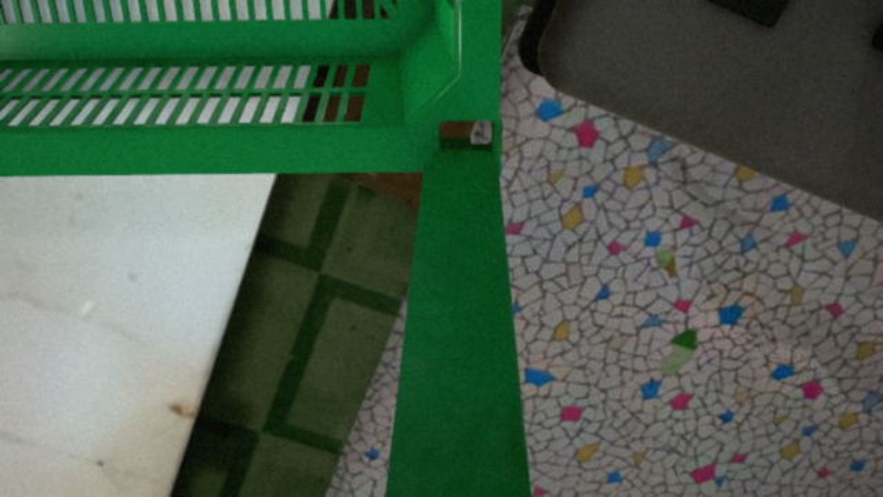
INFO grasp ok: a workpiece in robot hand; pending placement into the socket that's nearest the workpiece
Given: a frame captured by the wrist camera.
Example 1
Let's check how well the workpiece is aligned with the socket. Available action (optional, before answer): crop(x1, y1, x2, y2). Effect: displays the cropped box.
crop(380, 70, 610, 300)
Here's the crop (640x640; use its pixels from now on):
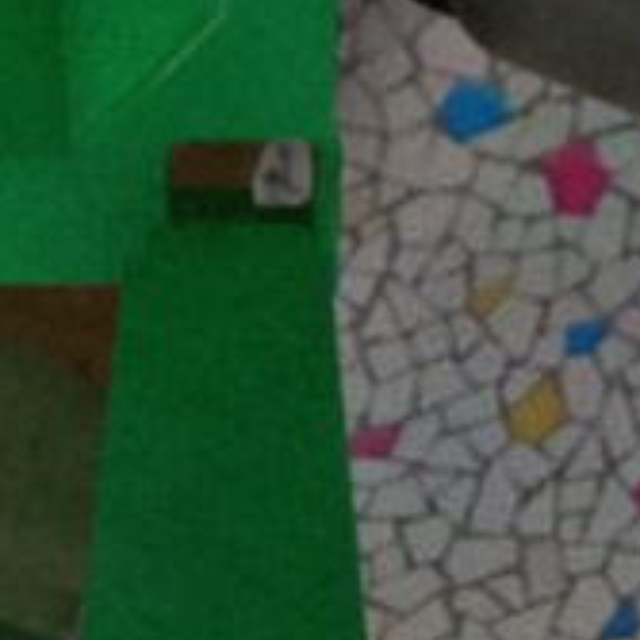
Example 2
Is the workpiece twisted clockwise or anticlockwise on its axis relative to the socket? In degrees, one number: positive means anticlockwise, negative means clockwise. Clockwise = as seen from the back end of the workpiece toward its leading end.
1
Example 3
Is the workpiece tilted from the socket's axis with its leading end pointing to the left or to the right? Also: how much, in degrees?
Right, 1 degree
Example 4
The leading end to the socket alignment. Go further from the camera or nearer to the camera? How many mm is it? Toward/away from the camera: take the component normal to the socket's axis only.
Nearer, 4.3 mm
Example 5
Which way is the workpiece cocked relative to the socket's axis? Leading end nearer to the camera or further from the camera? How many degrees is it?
0 degrees
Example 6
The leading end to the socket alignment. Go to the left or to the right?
Right
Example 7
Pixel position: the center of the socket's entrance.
[246, 217]
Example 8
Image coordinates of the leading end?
[230, 299]
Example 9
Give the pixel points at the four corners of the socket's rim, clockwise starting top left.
[165, 141], [327, 139], [324, 291], [168, 292]
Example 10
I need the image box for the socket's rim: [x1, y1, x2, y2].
[165, 139, 327, 292]
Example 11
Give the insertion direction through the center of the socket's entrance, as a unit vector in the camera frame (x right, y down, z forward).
[0.01, -0.45, 0.89]
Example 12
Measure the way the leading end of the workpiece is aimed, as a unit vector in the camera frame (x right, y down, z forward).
[0.02, -0.46, 0.89]
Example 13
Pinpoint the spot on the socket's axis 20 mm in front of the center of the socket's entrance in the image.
[251, 291]
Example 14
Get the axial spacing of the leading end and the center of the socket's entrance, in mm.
10.9 mm
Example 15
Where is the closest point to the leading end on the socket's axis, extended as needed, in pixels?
[249, 256]
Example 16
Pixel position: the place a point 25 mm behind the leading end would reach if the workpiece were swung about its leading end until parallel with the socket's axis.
[235, 406]
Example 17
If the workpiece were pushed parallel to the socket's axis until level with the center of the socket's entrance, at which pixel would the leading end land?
[228, 258]
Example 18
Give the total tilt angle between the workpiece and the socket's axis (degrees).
1 degree
